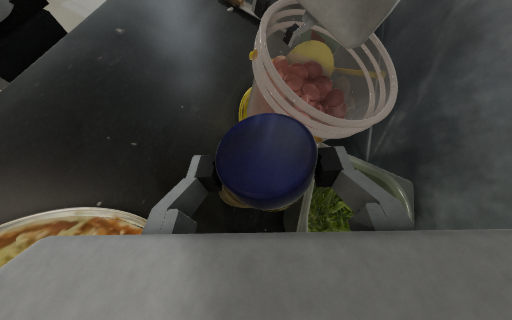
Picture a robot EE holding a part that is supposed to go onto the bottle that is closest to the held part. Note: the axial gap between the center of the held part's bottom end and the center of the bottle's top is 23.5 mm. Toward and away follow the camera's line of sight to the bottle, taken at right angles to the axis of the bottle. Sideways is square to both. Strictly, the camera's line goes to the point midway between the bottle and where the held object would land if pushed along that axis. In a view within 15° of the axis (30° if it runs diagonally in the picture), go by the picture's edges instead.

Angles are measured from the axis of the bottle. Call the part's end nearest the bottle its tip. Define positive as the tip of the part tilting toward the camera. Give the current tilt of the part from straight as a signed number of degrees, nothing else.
-15
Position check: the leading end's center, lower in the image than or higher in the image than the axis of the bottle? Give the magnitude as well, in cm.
higher, 1.05 cm
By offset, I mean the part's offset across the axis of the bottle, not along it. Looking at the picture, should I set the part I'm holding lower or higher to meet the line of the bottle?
lower
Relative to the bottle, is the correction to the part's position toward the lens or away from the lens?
Away from the lens
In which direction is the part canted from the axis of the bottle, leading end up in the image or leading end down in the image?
down
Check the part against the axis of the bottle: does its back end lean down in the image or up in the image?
up
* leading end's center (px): (267, 165)
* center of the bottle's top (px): (280, 175)
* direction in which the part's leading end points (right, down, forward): [0.18, 0.50, 0.85]
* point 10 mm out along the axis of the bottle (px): (285, 172)
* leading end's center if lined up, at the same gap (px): (293, 169)
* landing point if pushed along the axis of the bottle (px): (258, 172)
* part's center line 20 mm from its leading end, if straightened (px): (279, 157)
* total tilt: 29 degrees
